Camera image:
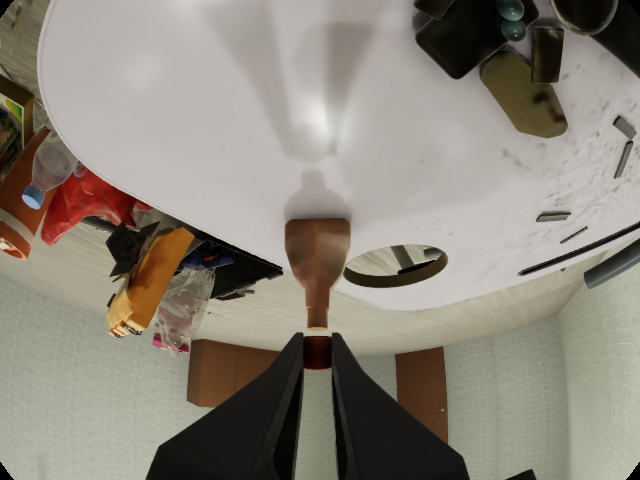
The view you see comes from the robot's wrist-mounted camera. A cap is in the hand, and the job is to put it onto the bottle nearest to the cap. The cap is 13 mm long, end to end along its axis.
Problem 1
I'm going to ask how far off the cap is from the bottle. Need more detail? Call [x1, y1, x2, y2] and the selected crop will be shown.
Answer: [270, 290, 370, 390]
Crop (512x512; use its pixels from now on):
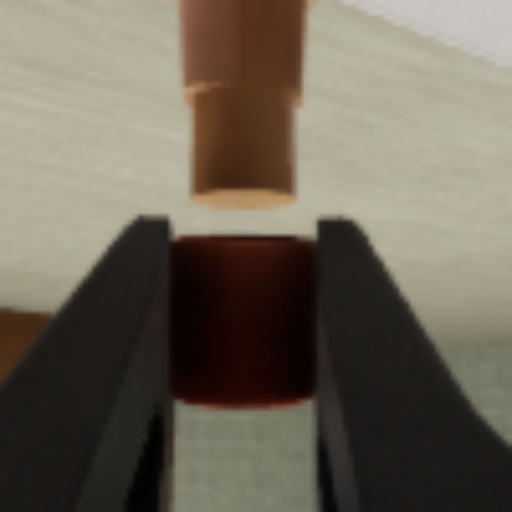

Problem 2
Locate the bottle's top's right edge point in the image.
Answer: [297, 200]

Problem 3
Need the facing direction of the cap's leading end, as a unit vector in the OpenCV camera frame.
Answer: [0.00, -0.95, 0.31]

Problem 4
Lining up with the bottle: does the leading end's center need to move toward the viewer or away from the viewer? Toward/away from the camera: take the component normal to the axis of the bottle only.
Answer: Away

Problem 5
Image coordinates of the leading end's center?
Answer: [243, 237]

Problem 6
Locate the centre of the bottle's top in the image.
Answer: [243, 200]

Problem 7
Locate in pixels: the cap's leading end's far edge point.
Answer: [244, 233]

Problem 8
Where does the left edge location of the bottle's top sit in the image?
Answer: [190, 199]

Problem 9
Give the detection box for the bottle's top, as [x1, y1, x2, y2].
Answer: [190, 190, 296, 209]

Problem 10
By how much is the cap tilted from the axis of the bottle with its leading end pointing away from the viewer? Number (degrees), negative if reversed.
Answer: -12

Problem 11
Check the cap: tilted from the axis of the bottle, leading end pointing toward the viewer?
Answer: Yes

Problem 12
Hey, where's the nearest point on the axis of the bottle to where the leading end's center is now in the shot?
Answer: [243, 254]

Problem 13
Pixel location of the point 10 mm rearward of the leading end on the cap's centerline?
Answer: [243, 359]

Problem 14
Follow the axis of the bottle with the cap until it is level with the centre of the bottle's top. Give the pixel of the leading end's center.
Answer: [244, 178]
